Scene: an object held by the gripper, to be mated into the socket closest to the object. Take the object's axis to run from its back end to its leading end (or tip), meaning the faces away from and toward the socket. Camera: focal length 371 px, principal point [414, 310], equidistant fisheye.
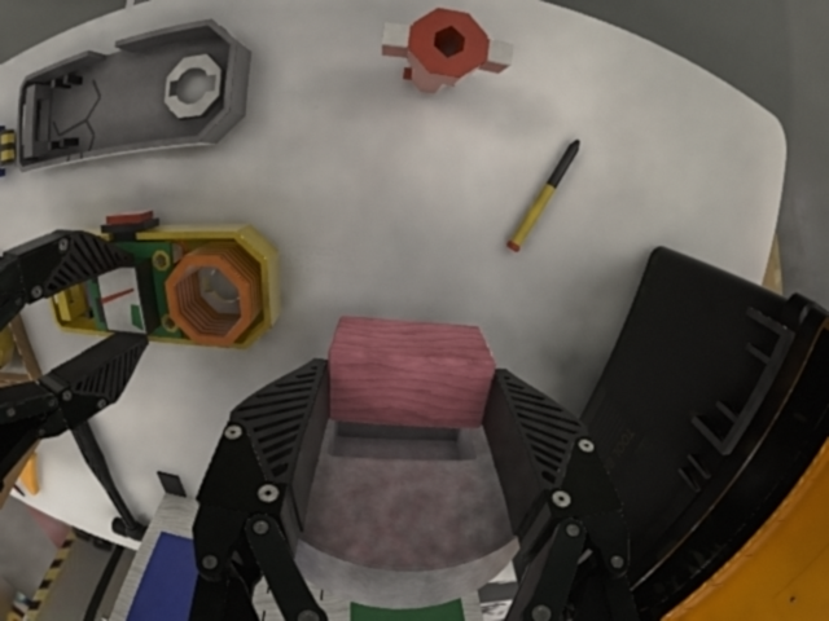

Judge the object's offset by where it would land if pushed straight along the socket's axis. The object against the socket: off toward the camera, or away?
away

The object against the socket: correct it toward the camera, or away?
toward the camera

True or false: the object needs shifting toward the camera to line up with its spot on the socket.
True

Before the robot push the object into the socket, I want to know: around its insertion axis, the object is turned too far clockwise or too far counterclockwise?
Too far clockwise
